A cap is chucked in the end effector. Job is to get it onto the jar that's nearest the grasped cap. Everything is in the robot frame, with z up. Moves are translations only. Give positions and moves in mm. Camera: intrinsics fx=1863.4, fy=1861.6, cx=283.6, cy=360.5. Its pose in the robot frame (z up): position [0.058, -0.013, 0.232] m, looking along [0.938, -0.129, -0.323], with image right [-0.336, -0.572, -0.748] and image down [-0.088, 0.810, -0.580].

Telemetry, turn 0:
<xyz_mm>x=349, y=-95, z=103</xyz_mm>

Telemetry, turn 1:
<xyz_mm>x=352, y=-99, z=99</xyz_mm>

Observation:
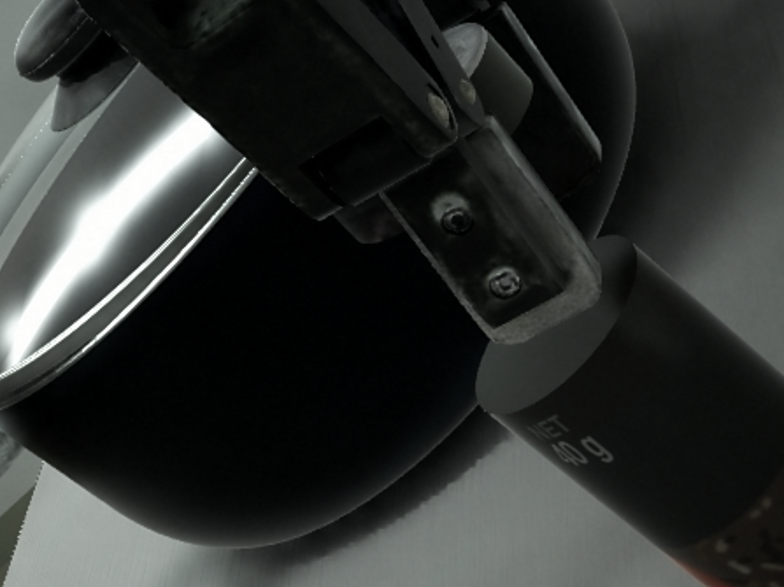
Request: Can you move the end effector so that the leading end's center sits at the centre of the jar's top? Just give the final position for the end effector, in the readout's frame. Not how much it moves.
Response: x=357, y=-90, z=61
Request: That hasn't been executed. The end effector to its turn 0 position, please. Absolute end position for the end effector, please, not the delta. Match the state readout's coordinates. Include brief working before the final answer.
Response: Now at x=352, y=-99, z=99
Move by x=-3, y=4, z=4
x: 352 - 3 = 349
y: -99 + 4 = -95
z: 99 + 4 = 103
Final answer: x=349, y=-95, z=103
